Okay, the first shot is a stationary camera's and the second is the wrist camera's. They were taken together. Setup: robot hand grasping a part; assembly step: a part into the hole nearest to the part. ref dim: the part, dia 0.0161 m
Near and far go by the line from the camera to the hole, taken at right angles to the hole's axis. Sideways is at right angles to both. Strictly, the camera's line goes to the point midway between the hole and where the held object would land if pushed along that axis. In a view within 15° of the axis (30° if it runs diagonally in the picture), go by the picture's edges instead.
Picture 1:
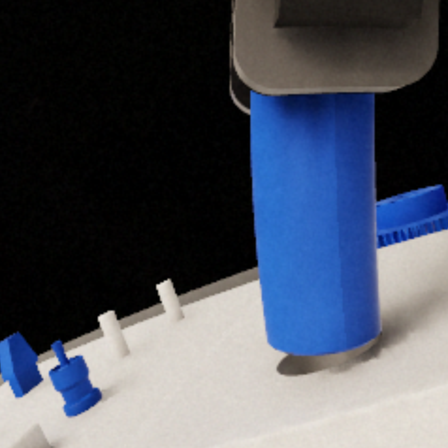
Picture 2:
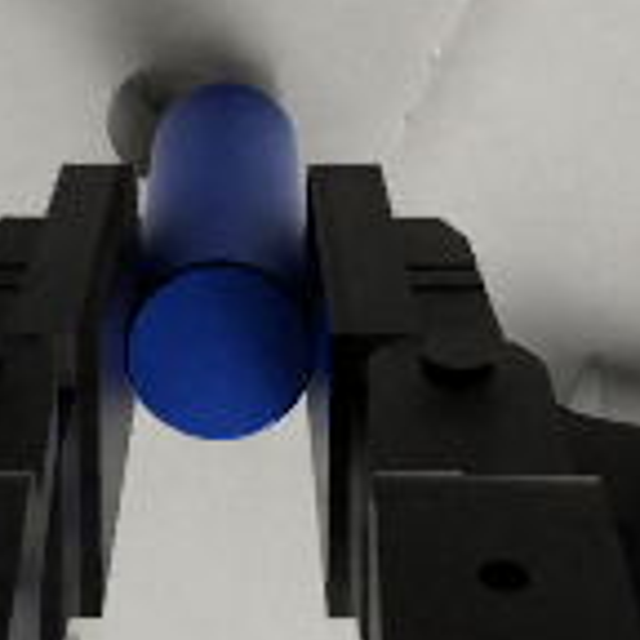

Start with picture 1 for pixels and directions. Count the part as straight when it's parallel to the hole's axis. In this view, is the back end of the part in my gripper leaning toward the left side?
No

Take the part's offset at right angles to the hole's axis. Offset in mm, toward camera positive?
5.6 mm

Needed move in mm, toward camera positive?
-5.6 mm
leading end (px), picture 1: (324, 336)
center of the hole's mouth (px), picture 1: (328, 348)
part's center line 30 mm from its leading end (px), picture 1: (312, 112)
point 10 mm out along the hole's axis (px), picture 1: (306, 285)
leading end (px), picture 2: (225, 149)
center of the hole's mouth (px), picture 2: (179, 127)
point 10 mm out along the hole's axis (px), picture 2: (169, 177)
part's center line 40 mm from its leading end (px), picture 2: (220, 306)
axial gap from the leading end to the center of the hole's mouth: 3.5 mm
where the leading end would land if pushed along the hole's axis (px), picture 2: (228, 132)
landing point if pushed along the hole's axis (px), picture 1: (332, 358)

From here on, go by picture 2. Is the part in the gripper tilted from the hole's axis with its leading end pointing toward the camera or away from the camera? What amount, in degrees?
away, 14°

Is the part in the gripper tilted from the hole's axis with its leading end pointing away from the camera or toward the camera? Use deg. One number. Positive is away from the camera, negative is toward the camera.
14
